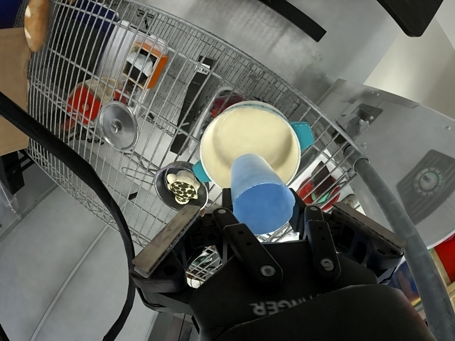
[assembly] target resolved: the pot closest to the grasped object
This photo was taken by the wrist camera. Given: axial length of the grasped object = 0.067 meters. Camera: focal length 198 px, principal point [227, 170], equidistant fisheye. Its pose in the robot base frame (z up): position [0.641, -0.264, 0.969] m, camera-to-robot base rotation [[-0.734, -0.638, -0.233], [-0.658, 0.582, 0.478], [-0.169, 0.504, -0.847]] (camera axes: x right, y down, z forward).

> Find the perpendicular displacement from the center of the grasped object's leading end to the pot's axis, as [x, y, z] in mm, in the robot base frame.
[-2.5, 6.2, 0.0]

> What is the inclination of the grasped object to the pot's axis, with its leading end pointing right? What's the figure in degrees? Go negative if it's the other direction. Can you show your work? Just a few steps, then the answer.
Leading end at [249, 170]
50 mm back along its center line: [259, 198]
If it were straight, that would be at [244, 201]
The difference has a component of 14.5 px right
At about 1.26 px/mm, that's 14.5 / 1.26 = 11.5 mm
Its tail end leans asin(11.5 / 50) = 13° that way, so its leading end points left
=> -13

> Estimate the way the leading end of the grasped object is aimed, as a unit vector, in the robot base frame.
[0.13, 0.21, -0.97]

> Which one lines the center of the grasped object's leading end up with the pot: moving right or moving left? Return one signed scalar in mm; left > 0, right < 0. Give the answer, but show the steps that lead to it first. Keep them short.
Leading end at [249, 170], pot at [249, 157]
Gap along the axis ≈ 40.6 mm
Pushed straight in, it lands at [251, 153]
Its miss has a component of 1.5 px right
Scale that way ≈ 0.84 px/mm
Offset = 1.5 / 0.84 = 1.8 mm
=> 1.8

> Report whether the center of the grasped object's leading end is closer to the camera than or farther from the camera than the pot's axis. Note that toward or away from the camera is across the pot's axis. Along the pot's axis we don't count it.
closer

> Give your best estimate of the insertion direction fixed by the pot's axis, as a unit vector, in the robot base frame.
[0.00, 0.00, -1.00]

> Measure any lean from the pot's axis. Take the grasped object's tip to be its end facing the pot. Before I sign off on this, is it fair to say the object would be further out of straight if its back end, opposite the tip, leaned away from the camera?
No

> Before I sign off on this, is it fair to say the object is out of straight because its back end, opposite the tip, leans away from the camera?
No
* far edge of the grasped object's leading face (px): [246, 186]
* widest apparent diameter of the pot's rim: 98 px
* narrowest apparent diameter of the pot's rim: 88 px
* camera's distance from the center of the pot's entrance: 23.8 cm
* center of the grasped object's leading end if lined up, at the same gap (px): [246, 175]
